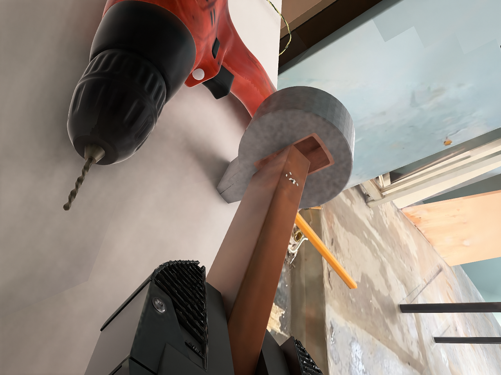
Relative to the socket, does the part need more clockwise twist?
Yes.
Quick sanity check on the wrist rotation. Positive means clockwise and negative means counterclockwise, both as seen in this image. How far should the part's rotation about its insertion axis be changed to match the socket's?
12°
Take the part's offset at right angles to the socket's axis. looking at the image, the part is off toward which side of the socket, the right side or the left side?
the left side
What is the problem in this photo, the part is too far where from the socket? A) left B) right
A
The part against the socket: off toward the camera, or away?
away
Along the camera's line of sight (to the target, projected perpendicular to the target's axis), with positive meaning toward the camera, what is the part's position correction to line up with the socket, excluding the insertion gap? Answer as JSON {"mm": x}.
{"mm": 6.7}
